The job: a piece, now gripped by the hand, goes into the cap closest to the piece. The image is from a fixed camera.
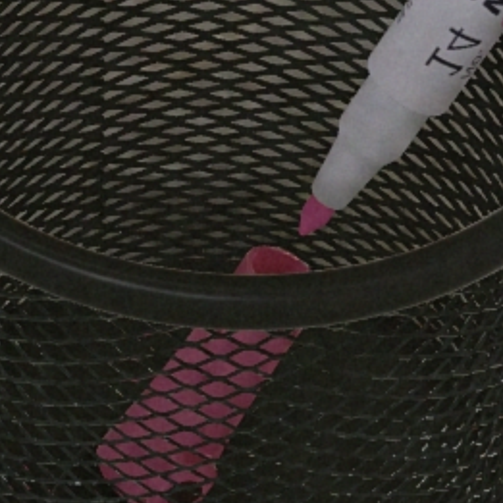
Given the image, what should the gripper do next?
It's lined up and straight, so slide it straight in.
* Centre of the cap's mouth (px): (285, 276)
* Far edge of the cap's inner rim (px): (296, 260)
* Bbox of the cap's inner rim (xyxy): [251, 249, 318, 304]
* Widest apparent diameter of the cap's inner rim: 77 px
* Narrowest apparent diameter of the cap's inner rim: 40 px
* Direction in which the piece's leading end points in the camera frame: [-0.50, 0.72, 0.48]
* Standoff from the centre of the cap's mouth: 0.67 cm
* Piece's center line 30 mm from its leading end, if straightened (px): (432, 47)
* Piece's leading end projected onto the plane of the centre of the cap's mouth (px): (274, 272)
